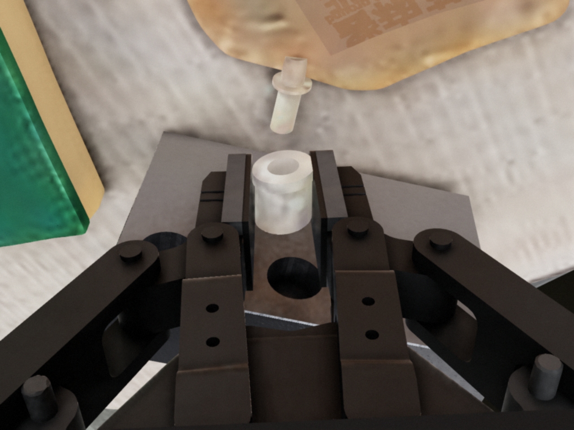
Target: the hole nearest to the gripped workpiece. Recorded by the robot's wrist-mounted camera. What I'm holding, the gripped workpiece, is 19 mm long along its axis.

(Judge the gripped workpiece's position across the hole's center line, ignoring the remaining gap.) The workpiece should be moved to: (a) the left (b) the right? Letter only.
b

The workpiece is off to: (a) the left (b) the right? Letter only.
a

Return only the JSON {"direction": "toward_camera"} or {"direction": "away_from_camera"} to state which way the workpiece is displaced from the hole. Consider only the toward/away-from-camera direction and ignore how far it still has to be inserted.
{"direction": "toward_camera"}

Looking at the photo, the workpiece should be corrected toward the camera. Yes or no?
No

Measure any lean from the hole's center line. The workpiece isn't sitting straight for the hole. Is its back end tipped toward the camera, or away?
Away

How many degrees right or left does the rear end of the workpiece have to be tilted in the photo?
11.8° right.

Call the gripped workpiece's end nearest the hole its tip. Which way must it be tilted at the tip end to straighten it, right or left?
left
